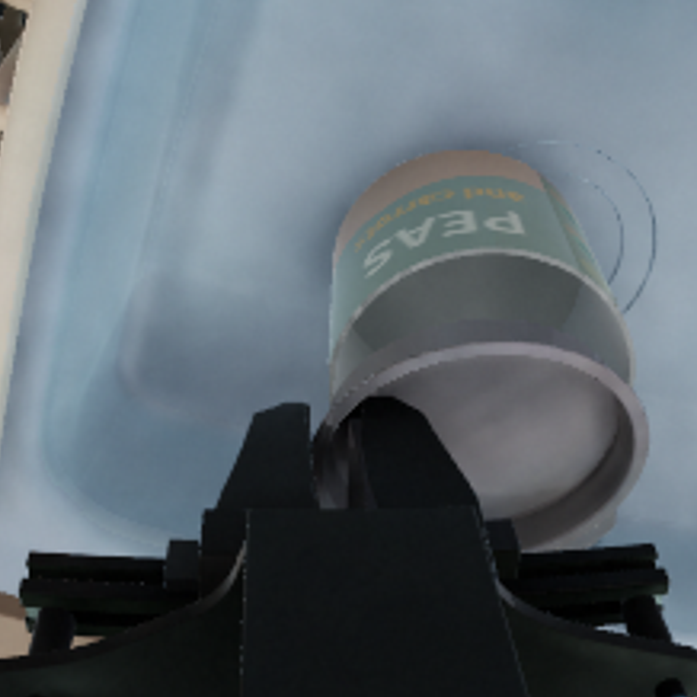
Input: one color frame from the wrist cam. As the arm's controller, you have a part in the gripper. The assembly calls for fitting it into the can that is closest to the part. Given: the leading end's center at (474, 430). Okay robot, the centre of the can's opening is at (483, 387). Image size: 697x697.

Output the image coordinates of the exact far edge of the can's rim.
(504, 499)
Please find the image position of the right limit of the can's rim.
(630, 357)
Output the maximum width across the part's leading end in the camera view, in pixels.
297
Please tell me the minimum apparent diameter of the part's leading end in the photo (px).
200
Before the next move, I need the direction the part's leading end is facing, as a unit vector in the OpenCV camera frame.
[-0.13, -0.51, 0.85]
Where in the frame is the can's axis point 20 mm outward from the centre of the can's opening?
(495, 445)
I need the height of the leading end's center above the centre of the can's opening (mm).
6.7
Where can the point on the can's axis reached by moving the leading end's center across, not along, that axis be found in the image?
(487, 405)
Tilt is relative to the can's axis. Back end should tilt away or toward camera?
toward
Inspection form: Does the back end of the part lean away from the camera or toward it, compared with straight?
The back end leans 11.2° away from the camera.
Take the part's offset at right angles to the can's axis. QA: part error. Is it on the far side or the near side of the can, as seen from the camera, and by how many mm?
Far side, 5.3 mm
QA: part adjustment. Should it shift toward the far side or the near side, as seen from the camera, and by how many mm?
Near side, 5.3 mm
